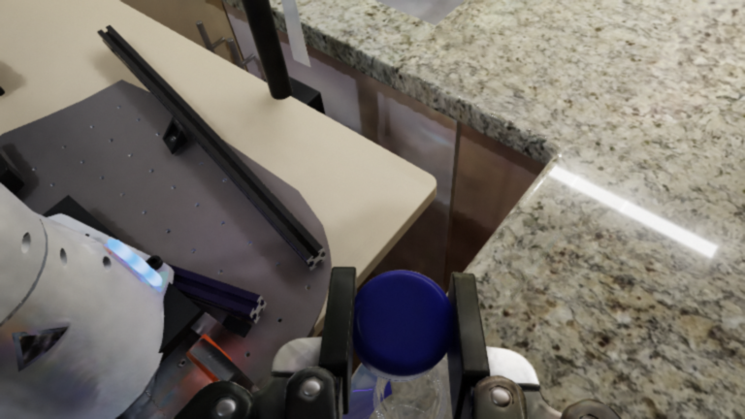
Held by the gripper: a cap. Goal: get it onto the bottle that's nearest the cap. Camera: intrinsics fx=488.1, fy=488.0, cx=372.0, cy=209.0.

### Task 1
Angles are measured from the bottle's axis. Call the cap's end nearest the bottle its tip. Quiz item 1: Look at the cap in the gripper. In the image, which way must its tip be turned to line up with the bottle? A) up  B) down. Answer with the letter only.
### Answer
B
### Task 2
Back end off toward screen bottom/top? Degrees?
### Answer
Toward screen bottom, 9°
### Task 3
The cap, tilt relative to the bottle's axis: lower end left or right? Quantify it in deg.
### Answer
5 deg left
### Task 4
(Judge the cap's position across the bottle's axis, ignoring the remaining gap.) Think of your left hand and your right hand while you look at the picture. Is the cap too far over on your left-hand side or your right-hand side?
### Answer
It's too far over on the left-hand side.
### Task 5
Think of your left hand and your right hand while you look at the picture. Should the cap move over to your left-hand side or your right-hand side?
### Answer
It should move over to the right-hand side.
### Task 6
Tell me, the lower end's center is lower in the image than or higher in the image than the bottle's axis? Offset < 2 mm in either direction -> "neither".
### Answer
Higher
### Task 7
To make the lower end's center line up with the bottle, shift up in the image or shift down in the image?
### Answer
Down
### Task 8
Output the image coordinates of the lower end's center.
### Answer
(398, 333)
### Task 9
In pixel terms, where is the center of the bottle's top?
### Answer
(409, 386)
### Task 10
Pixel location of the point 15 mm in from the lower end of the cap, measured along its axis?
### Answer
(401, 323)
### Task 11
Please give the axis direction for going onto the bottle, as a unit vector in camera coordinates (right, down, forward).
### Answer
[0.08, 0.56, 0.83]
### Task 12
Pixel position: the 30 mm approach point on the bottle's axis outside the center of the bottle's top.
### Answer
(407, 362)
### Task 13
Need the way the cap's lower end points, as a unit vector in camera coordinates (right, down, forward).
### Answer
[0.00, 0.42, 0.91]
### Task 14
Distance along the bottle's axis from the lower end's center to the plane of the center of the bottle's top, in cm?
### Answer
Unclear when looking along the axis: about 3.70 to 5.80 cm. A look from the side would help.
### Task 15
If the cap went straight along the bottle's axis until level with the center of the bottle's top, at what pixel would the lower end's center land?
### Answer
(402, 369)
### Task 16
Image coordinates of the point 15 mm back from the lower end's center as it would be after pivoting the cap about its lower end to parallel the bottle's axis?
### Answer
(396, 315)
